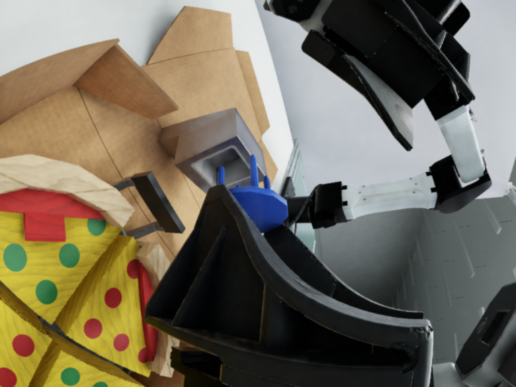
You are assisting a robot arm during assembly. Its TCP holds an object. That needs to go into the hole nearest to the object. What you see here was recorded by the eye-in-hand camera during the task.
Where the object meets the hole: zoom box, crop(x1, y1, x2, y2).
crop(150, 100, 320, 270)
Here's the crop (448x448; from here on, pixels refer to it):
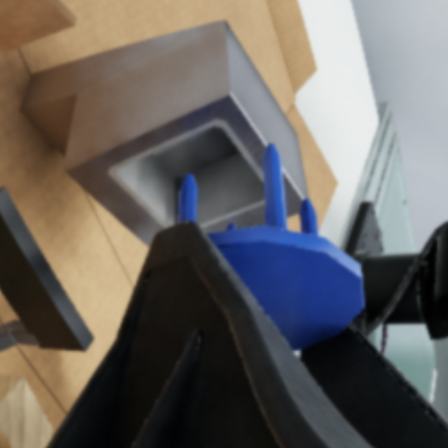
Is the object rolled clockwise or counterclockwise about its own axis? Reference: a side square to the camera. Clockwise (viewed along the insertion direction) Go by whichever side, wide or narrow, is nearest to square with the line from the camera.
Counterclockwise
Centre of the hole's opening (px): [195, 184]
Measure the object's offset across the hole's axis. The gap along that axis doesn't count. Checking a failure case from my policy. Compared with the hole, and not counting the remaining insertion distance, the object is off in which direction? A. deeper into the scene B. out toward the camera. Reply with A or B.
B
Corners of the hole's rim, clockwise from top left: [113, 171], [219, 123], [273, 196], [177, 233]
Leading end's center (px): [249, 188]
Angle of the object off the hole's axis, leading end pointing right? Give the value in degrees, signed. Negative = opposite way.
+2.9
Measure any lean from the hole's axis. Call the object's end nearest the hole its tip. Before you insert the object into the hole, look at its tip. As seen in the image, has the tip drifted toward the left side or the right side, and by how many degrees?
The right side, 2.9 degrees
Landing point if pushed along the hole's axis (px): [248, 174]
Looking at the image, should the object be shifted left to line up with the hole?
Yes
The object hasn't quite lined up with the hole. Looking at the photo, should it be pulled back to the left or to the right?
It should be pulled back to the left.
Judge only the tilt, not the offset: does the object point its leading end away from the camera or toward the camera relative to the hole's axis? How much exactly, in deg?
Away, 0.3 deg
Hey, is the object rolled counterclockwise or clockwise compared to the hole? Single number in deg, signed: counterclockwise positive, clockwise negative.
-0.3
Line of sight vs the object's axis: 48.2 deg
